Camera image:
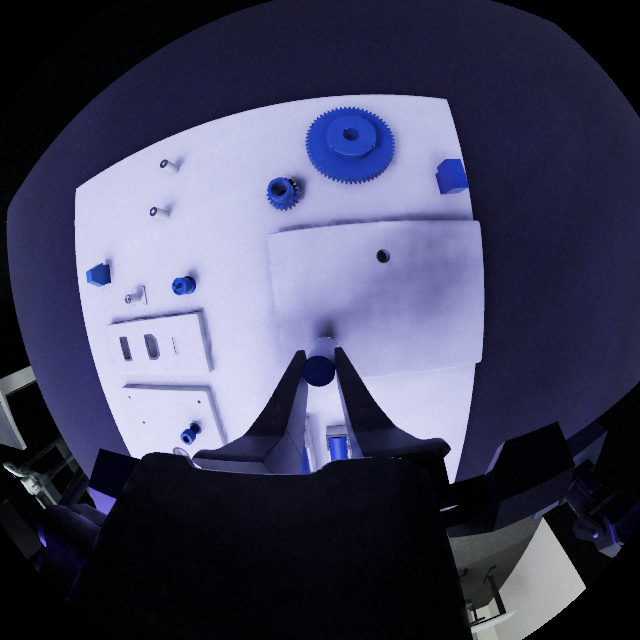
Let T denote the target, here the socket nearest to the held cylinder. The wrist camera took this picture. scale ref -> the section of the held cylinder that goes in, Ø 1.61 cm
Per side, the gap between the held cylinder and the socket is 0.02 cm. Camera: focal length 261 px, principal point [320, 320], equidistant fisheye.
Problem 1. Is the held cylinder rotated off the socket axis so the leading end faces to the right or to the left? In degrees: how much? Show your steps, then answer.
Leading end at [325, 348]
30 mm back along its center line: [321, 360]
If it were straight, that would be at [322, 365]
The difference has a component of 1.6 px to the left
At about 1.81 px/mm, that's 1.6 / 1.81 = 0.9 mm
Its back end leans asin(0.9 / 30) = 2° that way, so its leading end points to the right
Answer: Right, 2 degrees
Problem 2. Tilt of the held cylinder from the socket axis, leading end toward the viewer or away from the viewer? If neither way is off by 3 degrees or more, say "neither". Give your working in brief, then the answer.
Leading end at [325, 348]
30 mm back along its center line: [321, 360]
If it were straight, that would be at [322, 365]
The difference has a component of 4.0 px toward the viewer
At about 1.67 px/mm, that's 4.0 / 1.67 = 2.4 mm
Its back end leans asin(2.4 / 30) = 5° that way, so its leading end points away from the viewer
Answer: Away
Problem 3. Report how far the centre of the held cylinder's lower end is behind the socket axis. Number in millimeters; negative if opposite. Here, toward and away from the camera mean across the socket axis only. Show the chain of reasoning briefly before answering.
Leading end at [325, 348], socket at [325, 348]
Gap along the axis ≈ 4.4 mm
Pushed straight in, it lands at [325, 346]
Its miss has a component of 2.1 px toward the viewer
Scale that way ≈ 1.39 px/mm
Offset = 2.1 / 1.39 = 1.5 mm
Answer: -1.5
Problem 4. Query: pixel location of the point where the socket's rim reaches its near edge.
[327, 336]
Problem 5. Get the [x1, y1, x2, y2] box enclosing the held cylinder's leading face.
[313, 336, 337, 359]
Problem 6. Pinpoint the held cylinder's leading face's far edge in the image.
[323, 359]
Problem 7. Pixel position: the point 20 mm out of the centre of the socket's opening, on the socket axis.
[323, 358]
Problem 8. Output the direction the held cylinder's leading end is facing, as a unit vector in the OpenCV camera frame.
[0.08, -0.12, 0.99]
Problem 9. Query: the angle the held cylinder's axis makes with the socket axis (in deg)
5 degrees
